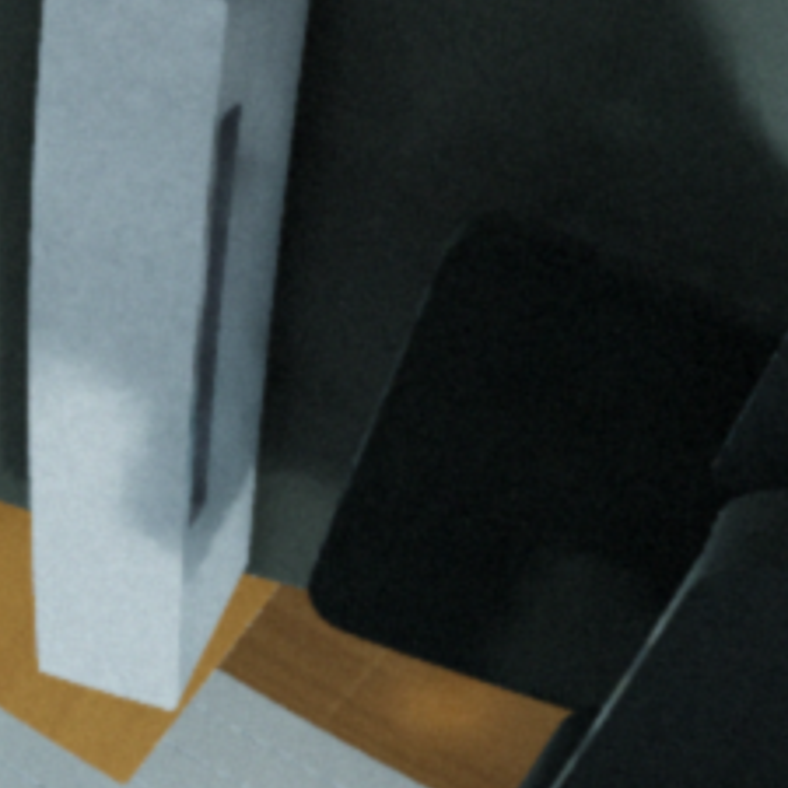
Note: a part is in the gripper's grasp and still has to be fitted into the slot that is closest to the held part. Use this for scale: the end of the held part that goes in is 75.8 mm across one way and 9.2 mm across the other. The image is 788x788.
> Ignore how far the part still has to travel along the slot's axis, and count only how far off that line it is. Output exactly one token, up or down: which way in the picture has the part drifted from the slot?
down

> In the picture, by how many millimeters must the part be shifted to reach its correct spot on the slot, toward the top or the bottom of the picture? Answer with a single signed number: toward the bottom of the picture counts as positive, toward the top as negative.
-8.3 mm

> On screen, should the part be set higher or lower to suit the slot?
higher

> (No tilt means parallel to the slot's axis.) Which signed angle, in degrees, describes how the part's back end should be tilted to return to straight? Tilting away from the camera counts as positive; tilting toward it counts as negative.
-8°

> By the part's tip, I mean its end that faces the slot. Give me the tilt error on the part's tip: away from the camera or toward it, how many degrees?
Toward the camera, 8°

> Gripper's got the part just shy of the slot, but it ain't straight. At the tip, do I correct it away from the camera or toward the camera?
Away

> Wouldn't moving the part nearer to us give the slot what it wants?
No

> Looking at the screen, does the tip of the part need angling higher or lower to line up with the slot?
Lower

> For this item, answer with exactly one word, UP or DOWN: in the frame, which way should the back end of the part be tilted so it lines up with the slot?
UP

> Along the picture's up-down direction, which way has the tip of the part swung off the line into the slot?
Upward
